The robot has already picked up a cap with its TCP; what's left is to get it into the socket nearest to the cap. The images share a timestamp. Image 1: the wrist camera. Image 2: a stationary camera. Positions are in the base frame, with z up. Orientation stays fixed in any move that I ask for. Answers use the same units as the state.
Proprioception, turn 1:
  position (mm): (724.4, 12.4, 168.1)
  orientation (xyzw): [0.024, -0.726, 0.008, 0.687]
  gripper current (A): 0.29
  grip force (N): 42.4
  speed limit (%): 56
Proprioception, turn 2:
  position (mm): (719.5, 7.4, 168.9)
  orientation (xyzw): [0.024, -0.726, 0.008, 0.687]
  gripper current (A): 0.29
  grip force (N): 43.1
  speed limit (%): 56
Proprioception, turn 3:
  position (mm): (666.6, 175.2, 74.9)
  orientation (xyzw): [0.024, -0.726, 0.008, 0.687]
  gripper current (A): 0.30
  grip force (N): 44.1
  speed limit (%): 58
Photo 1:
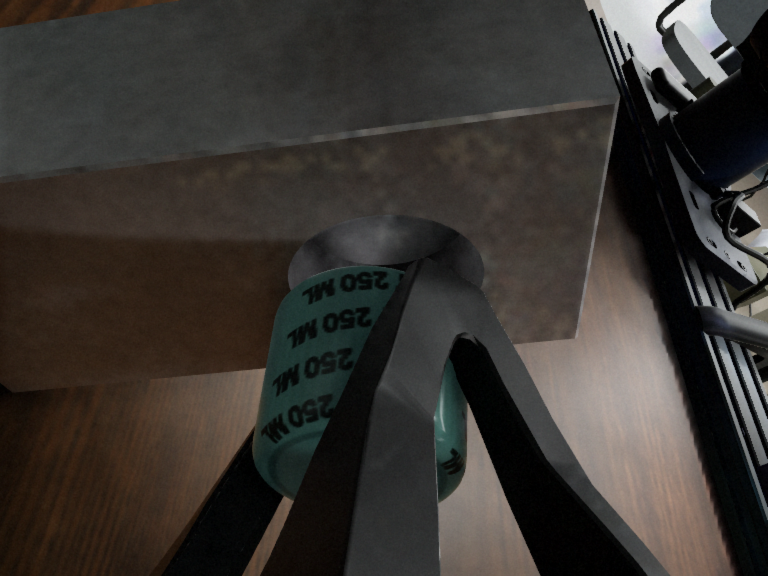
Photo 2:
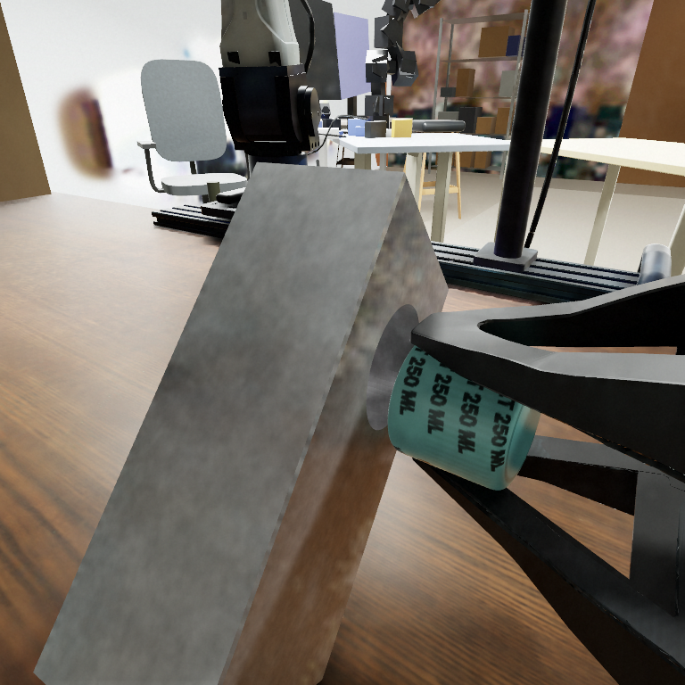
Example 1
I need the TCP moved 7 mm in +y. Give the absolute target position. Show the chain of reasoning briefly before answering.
Now at (666.6, 175.2, 74.9)
Move by (0.0, 7.0, 0.0)
x: 666.6 + 0.0 = 666.6
y: 175.2 + 7.0 = 182.2
z: 74.9 + 0.0 = 74.9
Answer: (666.6, 182.2, 74.9)
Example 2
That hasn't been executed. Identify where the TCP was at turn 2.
(719.5, 7.4, 168.9)
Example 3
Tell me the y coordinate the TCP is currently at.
175.2 mm
